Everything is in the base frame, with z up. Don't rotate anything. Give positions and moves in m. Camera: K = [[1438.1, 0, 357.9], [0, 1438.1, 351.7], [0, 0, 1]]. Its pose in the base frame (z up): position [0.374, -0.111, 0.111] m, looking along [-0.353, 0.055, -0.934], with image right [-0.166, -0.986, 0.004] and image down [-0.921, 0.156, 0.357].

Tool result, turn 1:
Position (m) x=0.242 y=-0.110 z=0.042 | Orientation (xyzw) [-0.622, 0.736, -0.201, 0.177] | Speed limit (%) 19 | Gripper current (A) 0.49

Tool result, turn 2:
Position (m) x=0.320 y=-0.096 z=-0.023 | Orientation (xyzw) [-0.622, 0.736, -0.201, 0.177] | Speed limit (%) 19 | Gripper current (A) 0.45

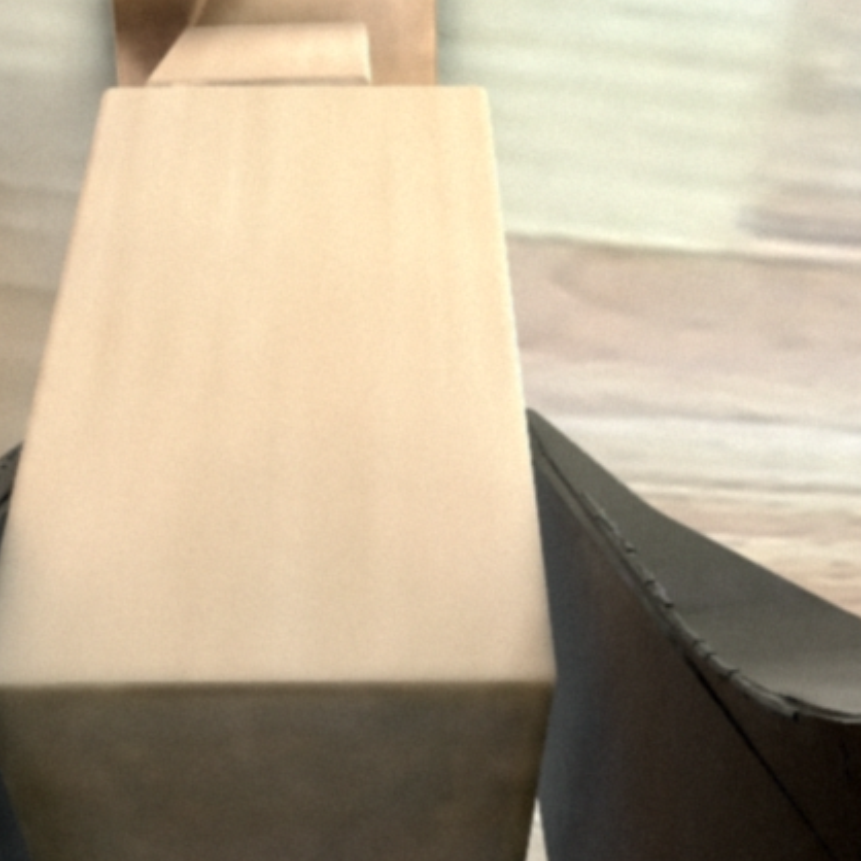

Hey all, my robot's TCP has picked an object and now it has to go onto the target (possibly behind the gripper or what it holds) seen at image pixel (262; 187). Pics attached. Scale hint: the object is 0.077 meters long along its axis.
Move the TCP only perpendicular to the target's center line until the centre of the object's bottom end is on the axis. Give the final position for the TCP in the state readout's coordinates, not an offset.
x=0.319 y=-0.089 z=-0.023

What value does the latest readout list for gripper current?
0.45 A
